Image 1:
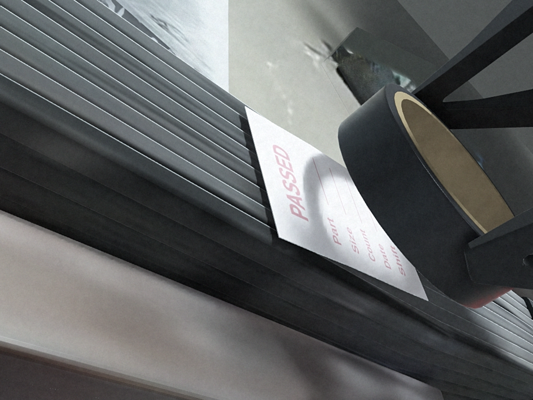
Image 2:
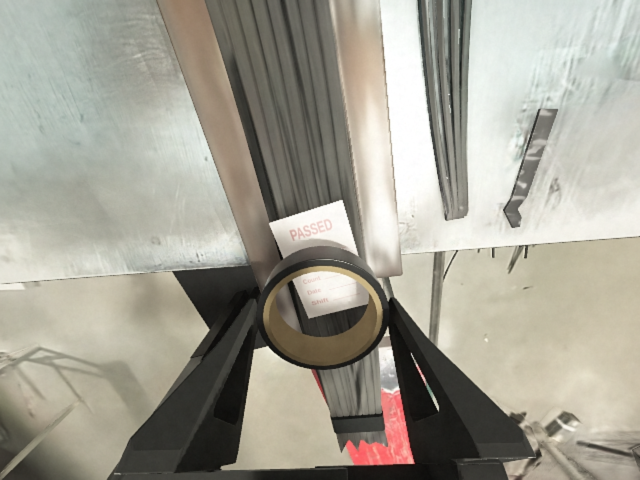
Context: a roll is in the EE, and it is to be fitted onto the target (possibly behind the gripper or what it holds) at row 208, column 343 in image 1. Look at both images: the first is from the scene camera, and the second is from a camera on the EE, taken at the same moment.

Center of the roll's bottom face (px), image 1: (413, 209)
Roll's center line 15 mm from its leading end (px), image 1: (446, 185)
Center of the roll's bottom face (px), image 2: (322, 299)
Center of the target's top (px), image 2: (323, 265)
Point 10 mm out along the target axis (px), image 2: (323, 272)
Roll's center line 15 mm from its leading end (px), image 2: (322, 312)
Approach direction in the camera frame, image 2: [0.04, -0.35, 0.94]
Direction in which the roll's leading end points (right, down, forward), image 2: [-0.01, -0.31, 0.95]
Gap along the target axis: 18.7 mm
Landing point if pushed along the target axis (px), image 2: (322, 285)
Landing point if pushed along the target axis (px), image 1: (373, 234)
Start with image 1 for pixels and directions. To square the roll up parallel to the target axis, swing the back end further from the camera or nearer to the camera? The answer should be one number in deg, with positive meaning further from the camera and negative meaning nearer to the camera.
-1
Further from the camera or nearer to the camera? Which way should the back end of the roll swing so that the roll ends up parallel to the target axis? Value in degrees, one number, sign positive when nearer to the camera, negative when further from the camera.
+1
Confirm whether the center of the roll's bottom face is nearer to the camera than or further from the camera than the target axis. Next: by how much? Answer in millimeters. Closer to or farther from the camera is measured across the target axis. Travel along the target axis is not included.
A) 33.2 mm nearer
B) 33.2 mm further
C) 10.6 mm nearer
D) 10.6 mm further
D
